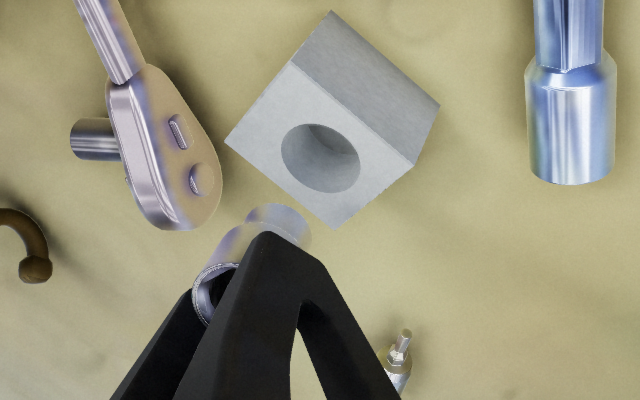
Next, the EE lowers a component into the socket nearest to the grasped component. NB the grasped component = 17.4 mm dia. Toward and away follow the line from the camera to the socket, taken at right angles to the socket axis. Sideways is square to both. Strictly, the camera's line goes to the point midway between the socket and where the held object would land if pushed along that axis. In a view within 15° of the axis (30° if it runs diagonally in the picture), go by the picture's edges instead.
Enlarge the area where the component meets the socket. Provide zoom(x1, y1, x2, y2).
zoom(170, 70, 380, 280)
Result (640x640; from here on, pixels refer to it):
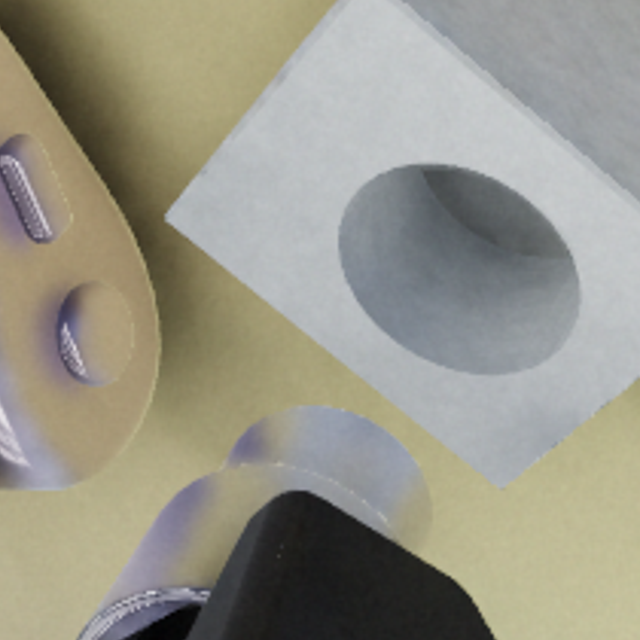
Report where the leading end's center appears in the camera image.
[328, 499]
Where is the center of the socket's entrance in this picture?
[457, 272]
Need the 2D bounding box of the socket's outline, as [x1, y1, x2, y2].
[339, 163, 580, 375]
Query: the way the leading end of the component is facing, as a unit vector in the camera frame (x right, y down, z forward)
[0.22, -0.46, 0.86]
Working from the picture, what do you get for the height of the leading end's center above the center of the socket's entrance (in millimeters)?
19.1 mm
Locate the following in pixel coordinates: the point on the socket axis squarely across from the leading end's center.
[353, 445]
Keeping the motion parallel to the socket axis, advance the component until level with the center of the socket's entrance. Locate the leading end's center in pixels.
[431, 327]
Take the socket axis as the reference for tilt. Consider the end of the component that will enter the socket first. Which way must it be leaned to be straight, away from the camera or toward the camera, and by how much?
Toward the camera, 15°
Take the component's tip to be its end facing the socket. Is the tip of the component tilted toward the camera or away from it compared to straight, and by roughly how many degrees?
Away from the camera, 15°
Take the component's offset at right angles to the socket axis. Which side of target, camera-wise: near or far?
Far.
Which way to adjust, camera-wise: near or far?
Near.
